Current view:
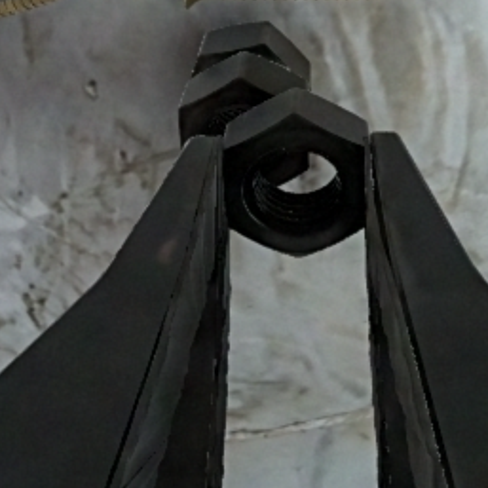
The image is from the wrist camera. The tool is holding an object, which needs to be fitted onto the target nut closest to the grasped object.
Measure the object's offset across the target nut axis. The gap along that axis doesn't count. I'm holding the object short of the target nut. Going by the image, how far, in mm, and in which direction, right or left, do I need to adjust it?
8.7 mm, left

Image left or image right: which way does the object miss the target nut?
Image right

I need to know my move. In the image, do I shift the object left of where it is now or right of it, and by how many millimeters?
Left of it, 8.7 mm

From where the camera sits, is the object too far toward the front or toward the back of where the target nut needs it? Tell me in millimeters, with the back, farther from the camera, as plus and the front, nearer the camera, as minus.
-2.6 mm

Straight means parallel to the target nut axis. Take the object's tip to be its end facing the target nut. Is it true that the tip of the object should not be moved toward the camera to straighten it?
No

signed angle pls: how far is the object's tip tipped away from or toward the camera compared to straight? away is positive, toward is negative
+6.6°
